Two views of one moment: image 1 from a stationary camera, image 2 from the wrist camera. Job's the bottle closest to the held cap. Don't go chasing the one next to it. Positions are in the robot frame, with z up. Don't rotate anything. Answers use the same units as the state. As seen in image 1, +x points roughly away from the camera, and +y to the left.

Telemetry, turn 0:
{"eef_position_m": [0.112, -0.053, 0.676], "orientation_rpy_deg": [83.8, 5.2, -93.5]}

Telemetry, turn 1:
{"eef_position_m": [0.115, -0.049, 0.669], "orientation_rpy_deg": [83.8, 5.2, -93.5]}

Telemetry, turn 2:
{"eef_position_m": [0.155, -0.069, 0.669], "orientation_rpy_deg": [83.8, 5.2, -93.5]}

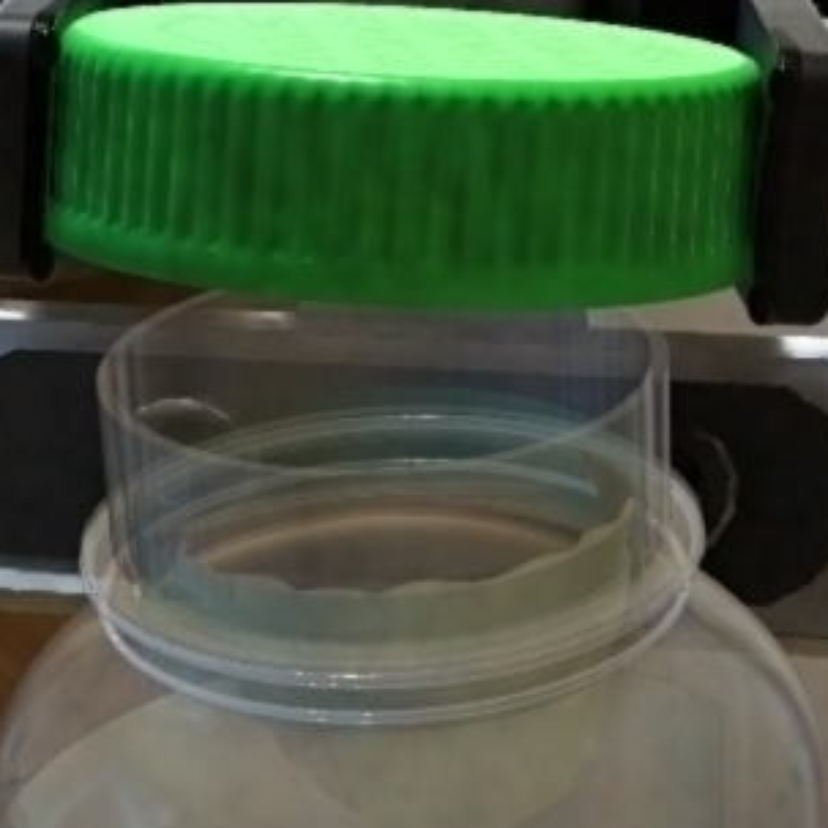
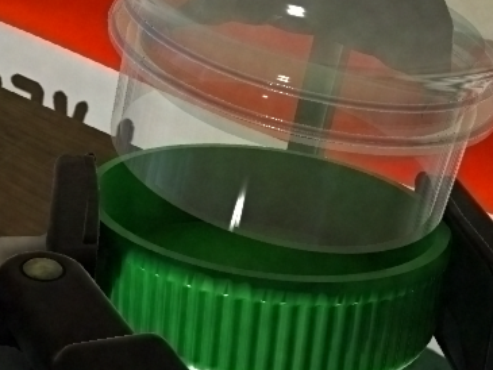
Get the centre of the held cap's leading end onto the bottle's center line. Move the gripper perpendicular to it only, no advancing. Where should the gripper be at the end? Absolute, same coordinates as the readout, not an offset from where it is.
[0.164, -0.067, 0.669]
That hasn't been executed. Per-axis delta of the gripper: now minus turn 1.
[0.040, -0.020, 0.000]
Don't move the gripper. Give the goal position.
[0.155, -0.069, 0.669]
